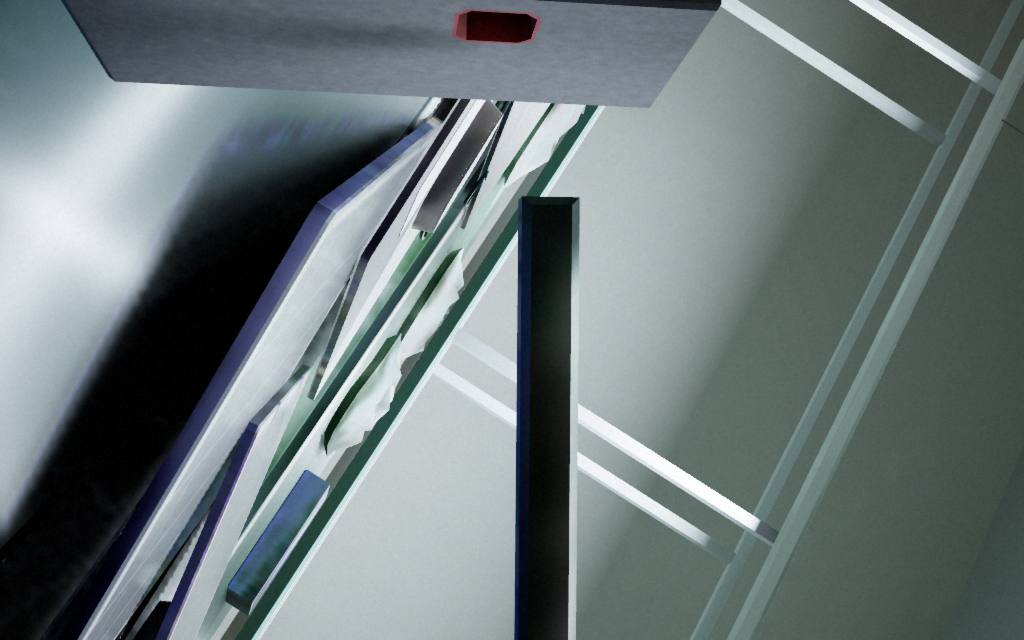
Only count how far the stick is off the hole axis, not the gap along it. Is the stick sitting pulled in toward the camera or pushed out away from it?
Pushed out away from the camera, 4 mm.
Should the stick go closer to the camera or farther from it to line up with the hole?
Closer
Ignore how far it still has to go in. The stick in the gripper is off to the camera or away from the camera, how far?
Away from the camera, 4 mm.
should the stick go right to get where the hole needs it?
no
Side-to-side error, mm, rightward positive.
5 mm
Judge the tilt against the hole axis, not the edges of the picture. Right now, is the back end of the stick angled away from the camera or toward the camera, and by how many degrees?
Away from the camera, 9 degrees
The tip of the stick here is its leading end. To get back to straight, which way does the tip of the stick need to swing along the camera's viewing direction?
Away from the camera
